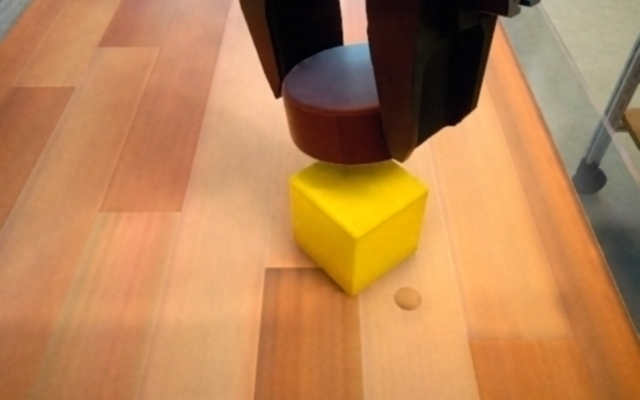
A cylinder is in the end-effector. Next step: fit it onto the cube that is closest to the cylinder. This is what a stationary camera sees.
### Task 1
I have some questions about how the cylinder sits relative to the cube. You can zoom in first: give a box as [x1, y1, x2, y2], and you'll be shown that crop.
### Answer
[240, 0, 510, 270]
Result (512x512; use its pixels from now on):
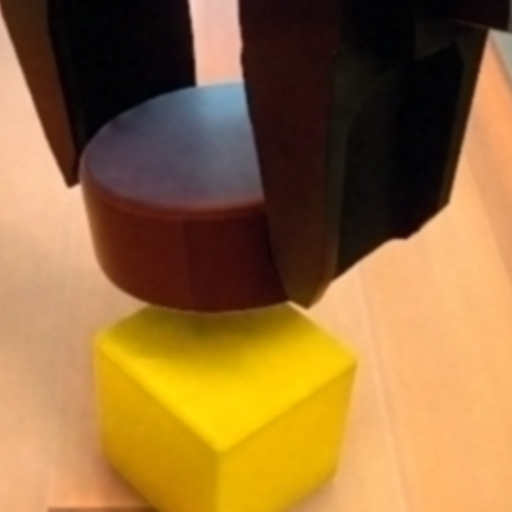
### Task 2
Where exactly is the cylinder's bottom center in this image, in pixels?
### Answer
(233, 238)
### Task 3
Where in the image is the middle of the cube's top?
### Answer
(224, 344)
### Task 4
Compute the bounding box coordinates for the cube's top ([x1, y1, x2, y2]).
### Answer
[89, 256, 362, 450]
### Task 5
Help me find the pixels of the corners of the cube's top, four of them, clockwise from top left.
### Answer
(89, 335), (230, 256), (362, 354), (217, 450)
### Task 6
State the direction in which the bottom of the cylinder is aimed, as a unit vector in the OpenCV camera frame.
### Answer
[0.14, 0.77, 0.62]
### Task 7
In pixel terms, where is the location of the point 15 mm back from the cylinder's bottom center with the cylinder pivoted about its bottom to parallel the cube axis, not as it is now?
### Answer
(238, 155)
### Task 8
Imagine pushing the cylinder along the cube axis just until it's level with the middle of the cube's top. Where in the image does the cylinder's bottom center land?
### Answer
(230, 289)
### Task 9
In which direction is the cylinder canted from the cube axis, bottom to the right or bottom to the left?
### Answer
right
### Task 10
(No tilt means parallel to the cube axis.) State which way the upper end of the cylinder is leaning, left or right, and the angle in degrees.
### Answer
Left, 8 degrees
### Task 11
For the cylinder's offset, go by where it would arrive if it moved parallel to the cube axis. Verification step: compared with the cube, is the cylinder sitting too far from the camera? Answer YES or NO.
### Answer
YES
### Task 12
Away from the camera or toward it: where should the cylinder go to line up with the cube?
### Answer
Toward it
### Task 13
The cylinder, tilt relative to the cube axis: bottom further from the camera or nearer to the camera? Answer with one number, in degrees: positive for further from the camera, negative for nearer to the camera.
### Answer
-7
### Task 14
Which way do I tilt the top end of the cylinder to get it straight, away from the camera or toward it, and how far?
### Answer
Toward the camera, 7 degrees
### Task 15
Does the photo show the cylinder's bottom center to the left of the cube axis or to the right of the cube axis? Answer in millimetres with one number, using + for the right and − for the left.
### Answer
0.4
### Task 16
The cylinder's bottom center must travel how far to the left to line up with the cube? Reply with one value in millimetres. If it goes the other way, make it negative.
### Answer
0.4
